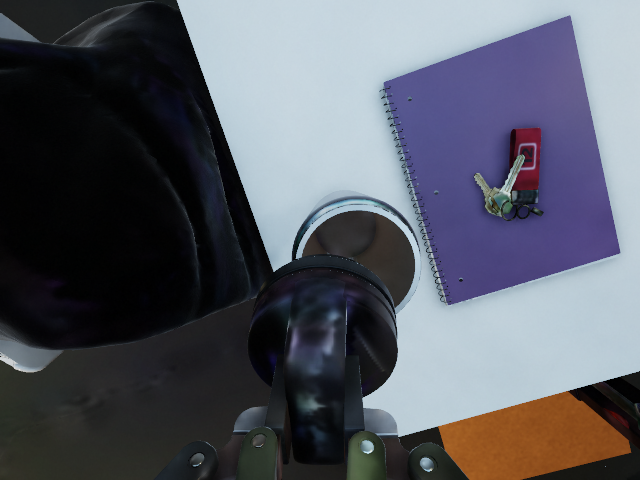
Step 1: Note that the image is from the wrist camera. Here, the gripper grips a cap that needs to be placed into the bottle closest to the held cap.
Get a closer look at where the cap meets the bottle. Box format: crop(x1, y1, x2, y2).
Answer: crop(140, 90, 530, 480)
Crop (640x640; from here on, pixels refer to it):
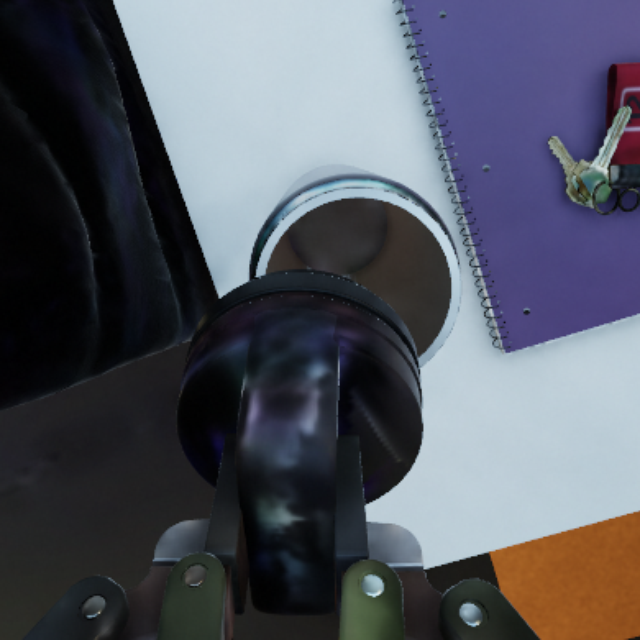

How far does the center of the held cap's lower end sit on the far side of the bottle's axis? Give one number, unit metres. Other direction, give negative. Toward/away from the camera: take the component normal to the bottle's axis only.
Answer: +0.017

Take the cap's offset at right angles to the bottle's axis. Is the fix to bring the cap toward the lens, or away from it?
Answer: Toward the lens, 17 mm.

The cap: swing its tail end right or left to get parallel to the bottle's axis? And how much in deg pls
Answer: Right, 4°

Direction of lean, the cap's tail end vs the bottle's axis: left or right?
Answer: Left

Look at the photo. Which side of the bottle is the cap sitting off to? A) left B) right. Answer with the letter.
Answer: A

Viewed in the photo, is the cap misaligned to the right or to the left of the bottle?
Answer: Left

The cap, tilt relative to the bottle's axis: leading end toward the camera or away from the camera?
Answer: Toward

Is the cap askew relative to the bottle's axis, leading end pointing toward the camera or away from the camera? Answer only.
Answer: Toward
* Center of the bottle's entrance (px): (357, 291)
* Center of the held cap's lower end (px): (303, 353)
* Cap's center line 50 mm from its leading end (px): (295, 470)
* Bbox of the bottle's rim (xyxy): [263, 197, 450, 379]
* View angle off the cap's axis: 39°
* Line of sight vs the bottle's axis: 14°

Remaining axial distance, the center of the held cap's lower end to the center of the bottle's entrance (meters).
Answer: Can't tell exactly when looking along the axis: probably 0.012 to 0.036 m. A look from the side would help.
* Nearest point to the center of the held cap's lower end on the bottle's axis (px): (360, 302)
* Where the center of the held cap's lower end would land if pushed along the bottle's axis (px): (304, 338)
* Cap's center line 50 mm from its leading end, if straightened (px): (300, 417)
